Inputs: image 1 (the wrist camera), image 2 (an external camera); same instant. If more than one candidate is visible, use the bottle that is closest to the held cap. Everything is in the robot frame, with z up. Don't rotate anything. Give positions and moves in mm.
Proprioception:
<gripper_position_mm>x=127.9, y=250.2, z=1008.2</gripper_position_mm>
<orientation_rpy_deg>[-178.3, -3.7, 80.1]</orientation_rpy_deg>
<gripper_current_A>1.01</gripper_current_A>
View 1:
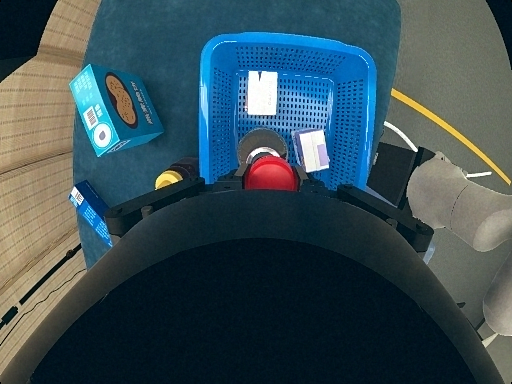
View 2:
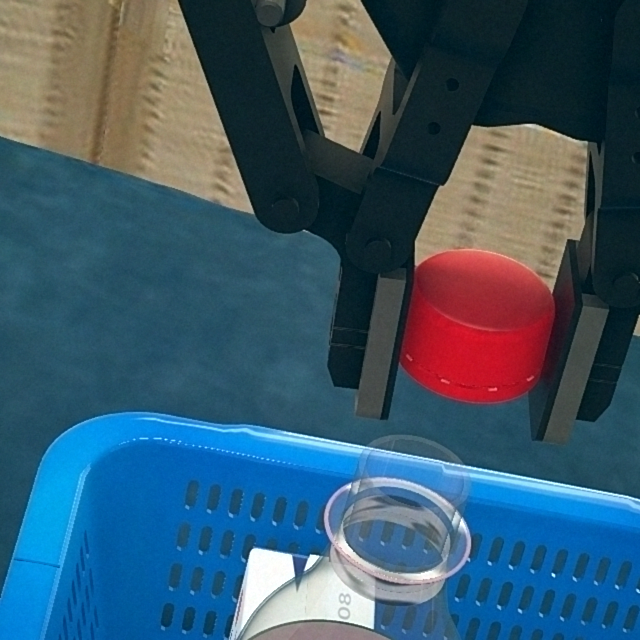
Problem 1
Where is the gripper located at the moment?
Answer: x=127.9, y=250.2, z=1008.2
